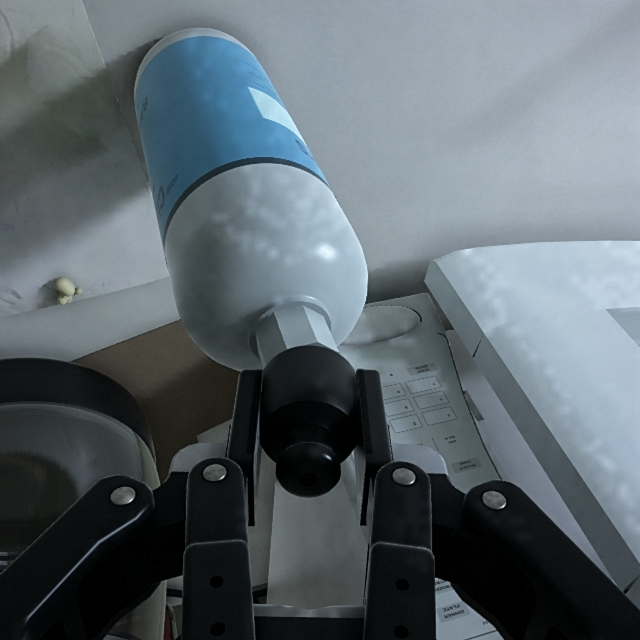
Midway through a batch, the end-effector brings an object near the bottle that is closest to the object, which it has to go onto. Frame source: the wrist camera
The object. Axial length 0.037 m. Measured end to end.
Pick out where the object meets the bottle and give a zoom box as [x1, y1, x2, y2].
[200, 260, 470, 530]
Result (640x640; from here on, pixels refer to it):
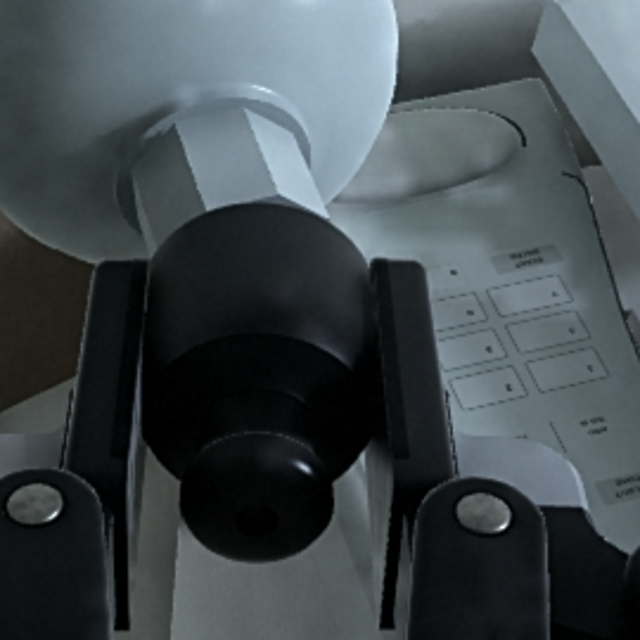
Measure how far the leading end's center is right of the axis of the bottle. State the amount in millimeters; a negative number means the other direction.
0.0
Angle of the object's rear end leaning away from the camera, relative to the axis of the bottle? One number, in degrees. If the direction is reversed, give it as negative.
-13.6
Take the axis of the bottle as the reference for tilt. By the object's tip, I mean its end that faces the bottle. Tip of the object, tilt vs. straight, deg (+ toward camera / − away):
-13.6°
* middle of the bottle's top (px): (247, 263)
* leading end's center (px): (258, 292)
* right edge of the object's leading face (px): (371, 266)
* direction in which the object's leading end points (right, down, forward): [-0.01, -0.54, 0.84]
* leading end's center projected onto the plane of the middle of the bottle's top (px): (247, 264)
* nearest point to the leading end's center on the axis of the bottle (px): (258, 292)
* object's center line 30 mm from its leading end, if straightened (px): (334, 496)
